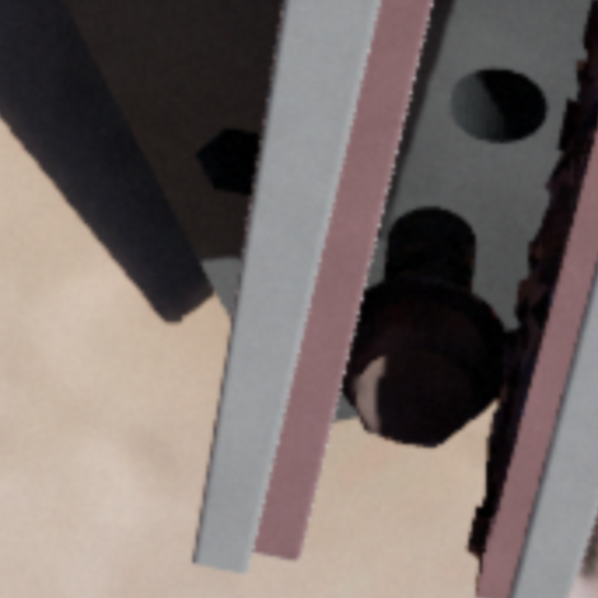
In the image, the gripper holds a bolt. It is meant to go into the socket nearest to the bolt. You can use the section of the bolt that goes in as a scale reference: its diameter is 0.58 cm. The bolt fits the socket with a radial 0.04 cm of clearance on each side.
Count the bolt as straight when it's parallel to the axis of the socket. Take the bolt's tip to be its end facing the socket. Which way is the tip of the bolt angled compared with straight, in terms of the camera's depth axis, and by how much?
Away from the camera, 10°
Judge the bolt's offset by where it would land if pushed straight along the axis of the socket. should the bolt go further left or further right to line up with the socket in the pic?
further right
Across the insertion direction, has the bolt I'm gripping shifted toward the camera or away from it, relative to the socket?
It has shifted away from the camera.
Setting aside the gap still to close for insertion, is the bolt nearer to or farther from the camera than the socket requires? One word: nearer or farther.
farther
